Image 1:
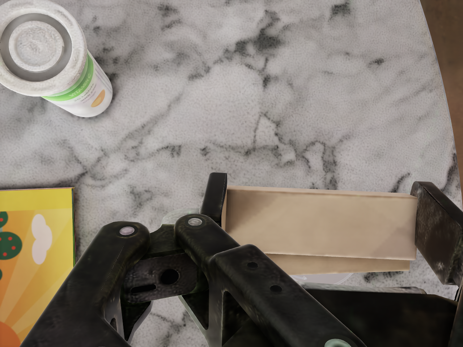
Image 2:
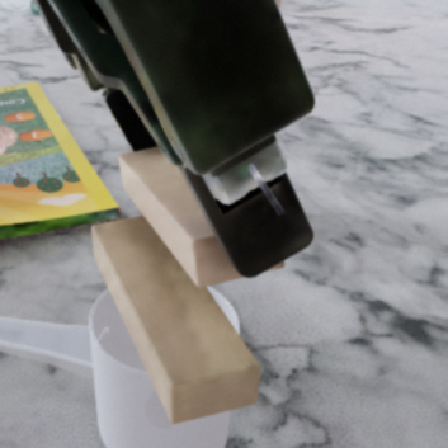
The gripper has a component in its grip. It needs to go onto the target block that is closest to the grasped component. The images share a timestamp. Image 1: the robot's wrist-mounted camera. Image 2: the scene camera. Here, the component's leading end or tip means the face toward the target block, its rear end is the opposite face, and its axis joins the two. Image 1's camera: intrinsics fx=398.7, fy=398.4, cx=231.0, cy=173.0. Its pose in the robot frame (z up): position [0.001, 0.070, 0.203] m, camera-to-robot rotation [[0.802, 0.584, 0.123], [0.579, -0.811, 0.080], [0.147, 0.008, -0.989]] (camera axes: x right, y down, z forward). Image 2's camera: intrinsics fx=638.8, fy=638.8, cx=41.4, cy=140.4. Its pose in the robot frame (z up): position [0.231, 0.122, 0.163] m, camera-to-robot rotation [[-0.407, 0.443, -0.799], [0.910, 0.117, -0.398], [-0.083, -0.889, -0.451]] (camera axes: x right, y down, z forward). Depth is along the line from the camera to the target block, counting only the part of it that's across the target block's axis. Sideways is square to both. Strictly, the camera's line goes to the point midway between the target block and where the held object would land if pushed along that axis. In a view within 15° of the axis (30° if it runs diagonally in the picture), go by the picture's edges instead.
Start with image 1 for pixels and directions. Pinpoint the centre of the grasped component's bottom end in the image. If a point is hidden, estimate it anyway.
(312, 217)
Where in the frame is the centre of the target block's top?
(333, 247)
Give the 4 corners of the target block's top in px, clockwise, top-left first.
(250, 220), (411, 218), (411, 272), (249, 277)
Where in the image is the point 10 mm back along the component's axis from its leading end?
(317, 222)
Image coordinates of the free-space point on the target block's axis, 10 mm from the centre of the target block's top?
(342, 251)
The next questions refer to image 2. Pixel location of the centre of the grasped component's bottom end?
(190, 221)
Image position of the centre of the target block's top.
(162, 283)
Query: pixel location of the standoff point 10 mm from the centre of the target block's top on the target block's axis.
(162, 257)
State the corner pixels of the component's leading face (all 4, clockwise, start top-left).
(122, 189), (185, 174), (286, 267), (198, 290)
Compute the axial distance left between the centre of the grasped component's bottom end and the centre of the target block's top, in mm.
10.7 mm
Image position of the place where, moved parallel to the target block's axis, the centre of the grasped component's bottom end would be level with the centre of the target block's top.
(189, 249)
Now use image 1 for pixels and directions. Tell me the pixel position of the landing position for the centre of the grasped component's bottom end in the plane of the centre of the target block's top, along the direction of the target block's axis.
(304, 215)
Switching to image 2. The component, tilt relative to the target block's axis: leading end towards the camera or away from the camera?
Towards
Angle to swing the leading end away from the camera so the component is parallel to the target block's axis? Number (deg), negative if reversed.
7
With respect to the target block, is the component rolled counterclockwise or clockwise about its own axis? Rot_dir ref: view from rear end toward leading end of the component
Clockwise
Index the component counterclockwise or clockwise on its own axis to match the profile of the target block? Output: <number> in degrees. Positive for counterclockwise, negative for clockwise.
2
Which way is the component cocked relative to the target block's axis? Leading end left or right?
Right
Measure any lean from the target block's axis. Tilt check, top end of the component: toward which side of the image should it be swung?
Right
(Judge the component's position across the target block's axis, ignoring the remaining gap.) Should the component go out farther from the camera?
No
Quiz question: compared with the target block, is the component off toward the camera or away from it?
Away from it
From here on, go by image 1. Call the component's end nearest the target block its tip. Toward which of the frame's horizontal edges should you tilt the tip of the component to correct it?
Toward the bottom edge
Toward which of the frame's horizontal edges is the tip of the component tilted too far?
Toward the top edge
